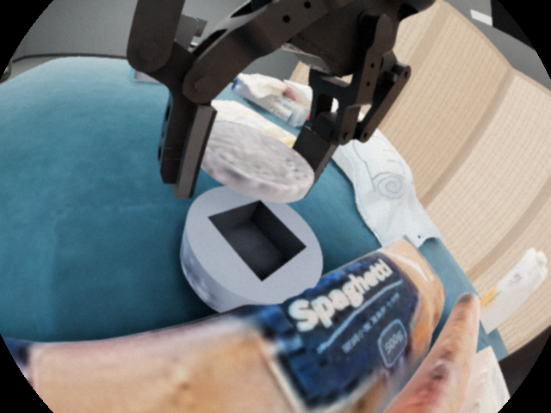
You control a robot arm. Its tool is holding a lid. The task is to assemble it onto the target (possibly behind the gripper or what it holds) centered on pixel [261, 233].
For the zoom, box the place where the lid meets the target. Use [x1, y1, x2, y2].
[90, 70, 390, 370]
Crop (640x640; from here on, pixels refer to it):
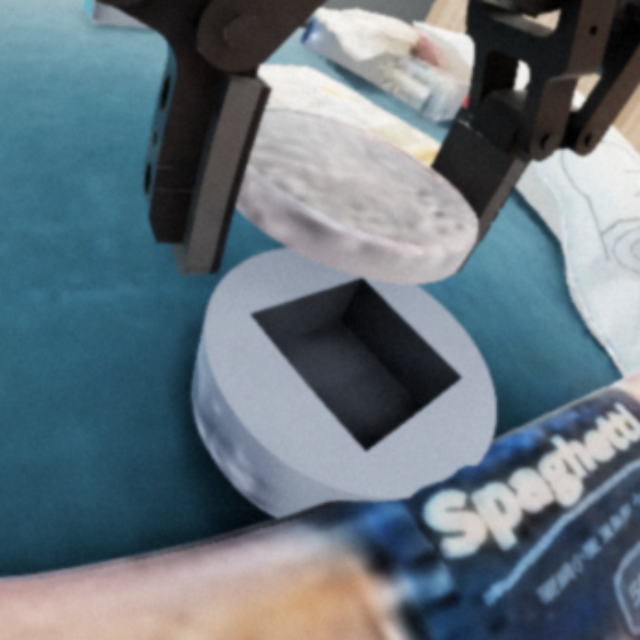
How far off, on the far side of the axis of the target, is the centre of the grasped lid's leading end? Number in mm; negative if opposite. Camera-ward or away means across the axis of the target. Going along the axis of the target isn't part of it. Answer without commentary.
28.8
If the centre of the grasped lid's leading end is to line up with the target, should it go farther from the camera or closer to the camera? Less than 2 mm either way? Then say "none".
Closer
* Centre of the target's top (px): (364, 349)
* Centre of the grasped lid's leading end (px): (345, 191)
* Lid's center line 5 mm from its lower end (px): (354, 173)
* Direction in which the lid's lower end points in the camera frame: [-0.44, 0.72, 0.53]
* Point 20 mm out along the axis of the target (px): (414, 270)
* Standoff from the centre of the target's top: 12.9 mm
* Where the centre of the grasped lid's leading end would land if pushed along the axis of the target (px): (324, 236)
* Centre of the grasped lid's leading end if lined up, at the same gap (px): (395, 301)
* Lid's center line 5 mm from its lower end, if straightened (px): (354, 173)
